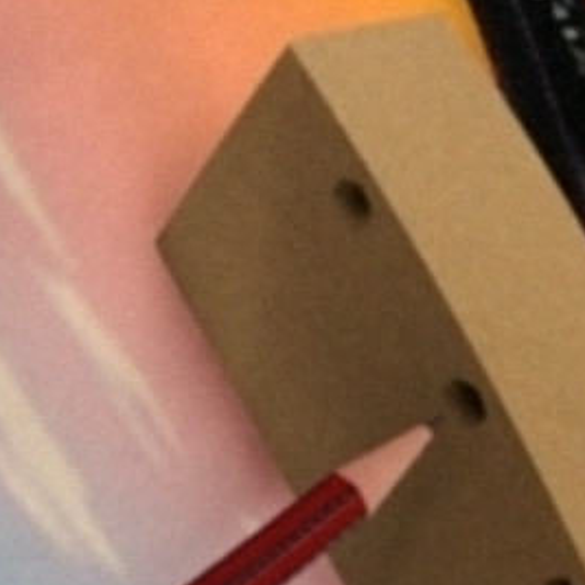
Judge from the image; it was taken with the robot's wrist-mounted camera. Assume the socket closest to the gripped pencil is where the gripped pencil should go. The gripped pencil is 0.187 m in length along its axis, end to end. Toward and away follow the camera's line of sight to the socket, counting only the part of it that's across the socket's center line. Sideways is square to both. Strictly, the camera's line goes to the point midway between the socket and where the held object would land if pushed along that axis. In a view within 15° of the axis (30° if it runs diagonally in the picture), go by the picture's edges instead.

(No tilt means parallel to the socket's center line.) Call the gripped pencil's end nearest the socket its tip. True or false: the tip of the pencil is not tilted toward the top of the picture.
False
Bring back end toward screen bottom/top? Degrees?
Toward screen top, 5°
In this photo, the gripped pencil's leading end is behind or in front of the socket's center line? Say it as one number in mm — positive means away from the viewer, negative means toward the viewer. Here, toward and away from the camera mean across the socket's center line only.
-2.2
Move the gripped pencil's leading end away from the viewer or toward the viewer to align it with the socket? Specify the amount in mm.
away, 2.2 mm
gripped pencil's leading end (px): (444, 415)
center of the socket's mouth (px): (464, 403)
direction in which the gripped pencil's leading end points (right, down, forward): [0.73, -0.50, 0.46]
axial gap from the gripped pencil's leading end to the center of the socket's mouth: 5.7 mm
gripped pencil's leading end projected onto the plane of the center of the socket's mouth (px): (472, 396)
